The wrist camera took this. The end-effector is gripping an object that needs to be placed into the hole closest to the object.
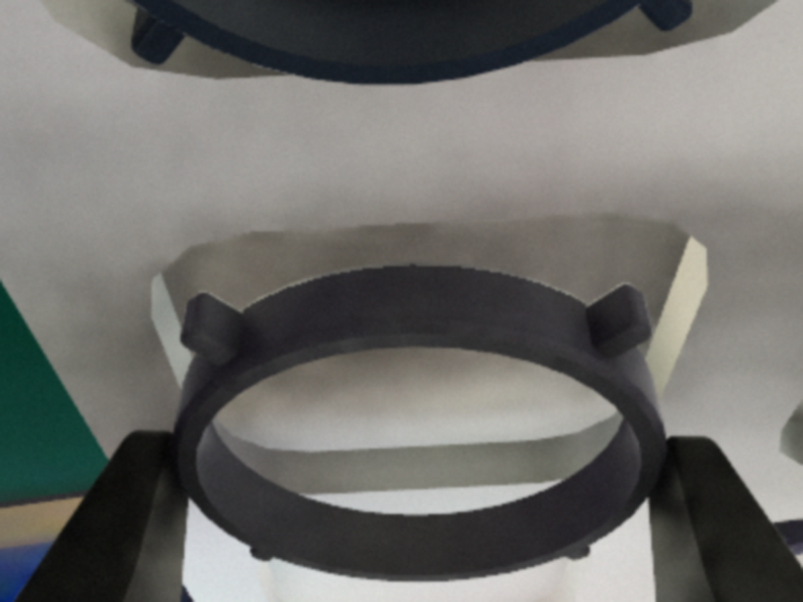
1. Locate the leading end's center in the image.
[415, 415]
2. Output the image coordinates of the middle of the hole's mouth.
[426, 382]
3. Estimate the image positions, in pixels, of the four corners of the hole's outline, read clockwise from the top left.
[118, 235], [743, 200], [628, 479], [222, 500]
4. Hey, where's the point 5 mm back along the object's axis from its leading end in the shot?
[416, 458]
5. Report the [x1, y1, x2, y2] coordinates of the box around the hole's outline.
[118, 200, 743, 500]
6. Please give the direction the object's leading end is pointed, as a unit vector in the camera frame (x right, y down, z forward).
[0.02, -0.75, 0.67]
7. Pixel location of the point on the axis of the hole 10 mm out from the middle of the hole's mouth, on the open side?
[434, 468]
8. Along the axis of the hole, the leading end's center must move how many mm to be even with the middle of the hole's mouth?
5.5 mm
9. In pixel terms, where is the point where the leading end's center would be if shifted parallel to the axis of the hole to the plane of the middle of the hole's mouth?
[411, 368]
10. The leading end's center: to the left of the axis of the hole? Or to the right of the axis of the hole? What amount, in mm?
1.4 mm left
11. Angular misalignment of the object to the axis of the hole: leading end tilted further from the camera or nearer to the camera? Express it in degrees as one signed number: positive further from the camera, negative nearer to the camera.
4
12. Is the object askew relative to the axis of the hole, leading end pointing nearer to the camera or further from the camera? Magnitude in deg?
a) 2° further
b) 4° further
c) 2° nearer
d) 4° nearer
b
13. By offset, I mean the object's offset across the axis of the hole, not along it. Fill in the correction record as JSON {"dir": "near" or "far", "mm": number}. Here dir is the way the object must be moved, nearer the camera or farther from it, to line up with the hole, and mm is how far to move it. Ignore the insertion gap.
{"dir": "far", "mm": 3.0}
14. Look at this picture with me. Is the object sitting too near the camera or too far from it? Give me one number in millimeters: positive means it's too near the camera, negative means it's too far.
+3.0 mm
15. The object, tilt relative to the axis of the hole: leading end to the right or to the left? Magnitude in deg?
3° right
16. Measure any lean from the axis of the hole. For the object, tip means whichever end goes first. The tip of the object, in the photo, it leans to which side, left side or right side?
right
